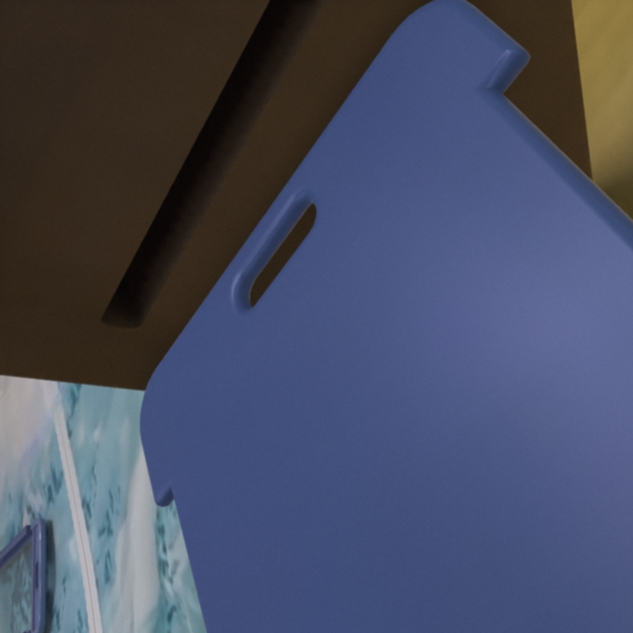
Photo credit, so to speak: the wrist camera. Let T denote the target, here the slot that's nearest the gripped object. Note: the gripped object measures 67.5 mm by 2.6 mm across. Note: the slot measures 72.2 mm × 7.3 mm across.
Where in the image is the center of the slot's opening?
[212, 157]
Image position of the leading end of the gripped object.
[265, 223]
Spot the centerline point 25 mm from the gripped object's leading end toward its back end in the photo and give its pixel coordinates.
[335, 369]
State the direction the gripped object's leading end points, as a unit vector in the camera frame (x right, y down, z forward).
[-0.33, -0.67, 0.66]
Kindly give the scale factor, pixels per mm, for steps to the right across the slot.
6.7
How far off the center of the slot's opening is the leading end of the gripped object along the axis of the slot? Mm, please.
24.2 mm
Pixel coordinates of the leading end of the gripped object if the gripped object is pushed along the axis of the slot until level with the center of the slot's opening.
[214, 120]
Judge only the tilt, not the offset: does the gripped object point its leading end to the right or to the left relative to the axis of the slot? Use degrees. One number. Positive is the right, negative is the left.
0
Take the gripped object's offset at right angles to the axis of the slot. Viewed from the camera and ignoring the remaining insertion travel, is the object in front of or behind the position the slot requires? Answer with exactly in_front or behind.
in_front
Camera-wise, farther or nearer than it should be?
Nearer
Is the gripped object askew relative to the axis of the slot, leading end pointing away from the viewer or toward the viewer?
Away
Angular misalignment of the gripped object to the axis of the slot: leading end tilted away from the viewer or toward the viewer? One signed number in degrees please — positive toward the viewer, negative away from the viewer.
-2
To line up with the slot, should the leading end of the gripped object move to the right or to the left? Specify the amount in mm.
2.6 mm left
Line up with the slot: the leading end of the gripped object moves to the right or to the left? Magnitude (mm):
2.6 mm left
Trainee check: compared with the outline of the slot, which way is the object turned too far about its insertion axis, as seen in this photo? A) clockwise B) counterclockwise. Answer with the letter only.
A
